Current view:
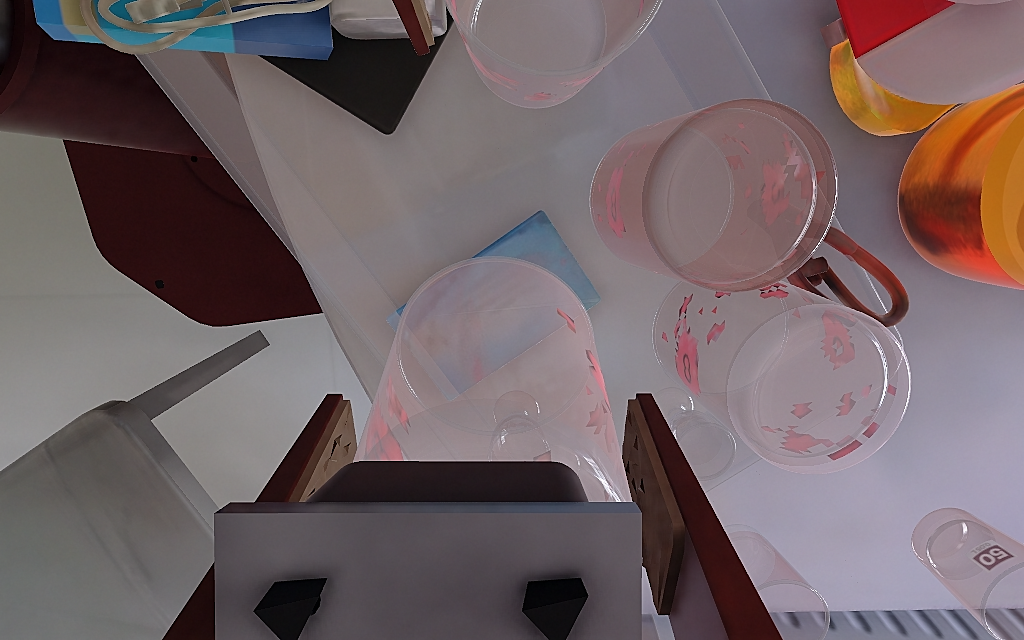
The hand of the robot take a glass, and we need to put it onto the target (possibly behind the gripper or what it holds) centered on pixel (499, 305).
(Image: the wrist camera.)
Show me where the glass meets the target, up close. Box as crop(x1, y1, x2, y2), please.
crop(250, 130, 700, 580)
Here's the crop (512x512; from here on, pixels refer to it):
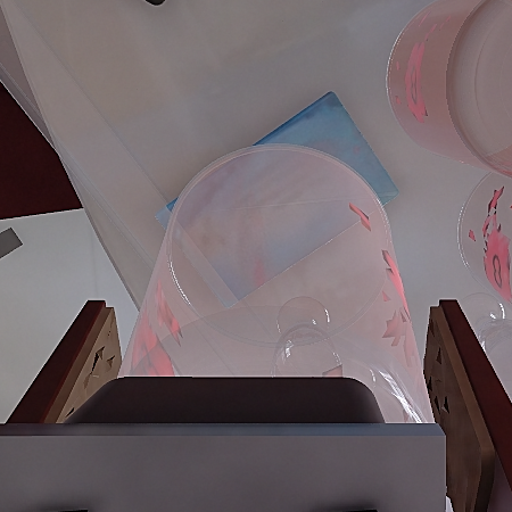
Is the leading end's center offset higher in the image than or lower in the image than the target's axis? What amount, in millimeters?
0.4 mm lower
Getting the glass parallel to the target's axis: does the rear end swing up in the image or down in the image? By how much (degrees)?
10° up
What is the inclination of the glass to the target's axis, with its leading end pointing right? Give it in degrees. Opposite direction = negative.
0
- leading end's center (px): [279, 251]
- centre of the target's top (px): [283, 199]
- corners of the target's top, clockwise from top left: [164, 205], [332, 88], [402, 194], [238, 303]
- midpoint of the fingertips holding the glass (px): [273, 349]
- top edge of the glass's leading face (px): [277, 142]
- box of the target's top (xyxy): [164, 88, 402, 303]
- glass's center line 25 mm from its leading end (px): [277, 294]
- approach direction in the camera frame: [-0.02, -0.22, 0.98]
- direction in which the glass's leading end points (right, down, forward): [-0.01, -0.39, 0.92]
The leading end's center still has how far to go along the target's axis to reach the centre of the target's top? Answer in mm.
Hard to tell when looking along the axis: roughly 66 to 94 mm. A side view would help.
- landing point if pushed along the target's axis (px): [281, 200]
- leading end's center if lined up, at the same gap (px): [282, 250]
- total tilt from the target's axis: 10°
